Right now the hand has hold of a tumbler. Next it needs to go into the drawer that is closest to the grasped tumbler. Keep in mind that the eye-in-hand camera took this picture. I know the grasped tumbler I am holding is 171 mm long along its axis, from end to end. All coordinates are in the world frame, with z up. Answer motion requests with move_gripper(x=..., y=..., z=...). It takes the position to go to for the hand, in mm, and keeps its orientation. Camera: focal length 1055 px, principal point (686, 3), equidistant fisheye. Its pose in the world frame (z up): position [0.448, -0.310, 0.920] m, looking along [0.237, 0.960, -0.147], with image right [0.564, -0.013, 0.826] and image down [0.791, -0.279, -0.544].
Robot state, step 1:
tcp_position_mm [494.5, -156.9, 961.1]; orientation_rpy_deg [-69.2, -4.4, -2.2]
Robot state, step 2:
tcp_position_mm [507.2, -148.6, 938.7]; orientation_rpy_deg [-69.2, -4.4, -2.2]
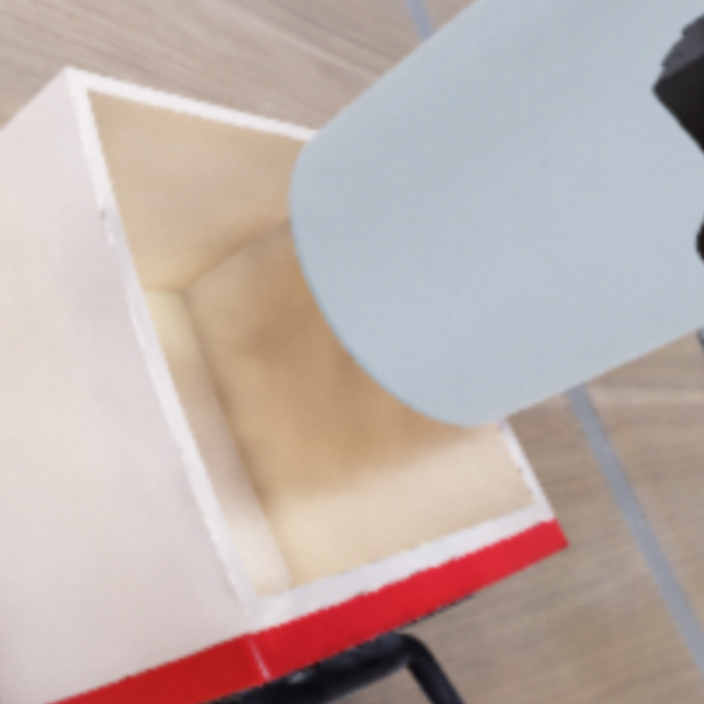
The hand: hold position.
move_gripper(x=507.2, y=-148.6, z=938.7)
